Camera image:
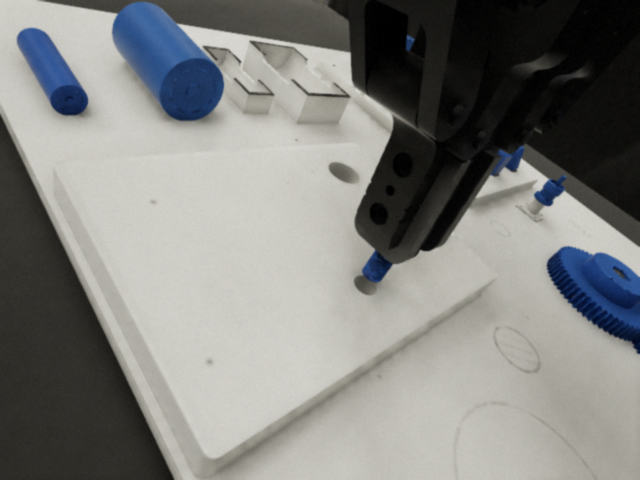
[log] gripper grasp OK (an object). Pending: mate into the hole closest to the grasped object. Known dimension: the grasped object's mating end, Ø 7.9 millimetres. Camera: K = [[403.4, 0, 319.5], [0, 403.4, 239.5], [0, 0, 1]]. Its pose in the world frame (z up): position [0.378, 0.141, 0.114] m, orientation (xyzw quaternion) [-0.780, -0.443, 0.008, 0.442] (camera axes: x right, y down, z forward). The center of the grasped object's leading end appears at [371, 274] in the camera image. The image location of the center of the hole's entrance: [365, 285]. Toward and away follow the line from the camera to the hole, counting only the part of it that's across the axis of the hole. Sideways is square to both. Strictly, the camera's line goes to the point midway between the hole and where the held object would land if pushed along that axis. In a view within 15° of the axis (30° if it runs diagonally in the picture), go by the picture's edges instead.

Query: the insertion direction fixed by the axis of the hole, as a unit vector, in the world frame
[0.00, 0.00, -1.00]

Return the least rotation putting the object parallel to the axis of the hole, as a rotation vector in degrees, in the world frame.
[-1, 0, 0]

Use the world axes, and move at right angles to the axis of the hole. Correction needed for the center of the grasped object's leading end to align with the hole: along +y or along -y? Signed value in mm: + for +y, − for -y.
-3

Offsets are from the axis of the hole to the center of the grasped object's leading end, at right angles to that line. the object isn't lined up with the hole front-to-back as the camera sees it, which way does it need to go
forward, toward the camera

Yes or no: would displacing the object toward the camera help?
Yes

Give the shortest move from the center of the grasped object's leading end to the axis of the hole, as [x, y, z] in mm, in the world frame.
[1.6, -3.3, 0.0]
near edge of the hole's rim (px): [360, 291]
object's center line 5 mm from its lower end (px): [378, 265]
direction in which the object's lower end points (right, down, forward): [-0.37, 0.70, 0.61]
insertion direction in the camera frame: [-0.38, 0.70, 0.61]

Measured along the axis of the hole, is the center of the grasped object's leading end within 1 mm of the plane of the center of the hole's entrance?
no
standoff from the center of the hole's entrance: 3 mm
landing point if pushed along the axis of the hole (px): [368, 279]
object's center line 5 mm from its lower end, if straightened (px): [378, 265]
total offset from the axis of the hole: 4 mm
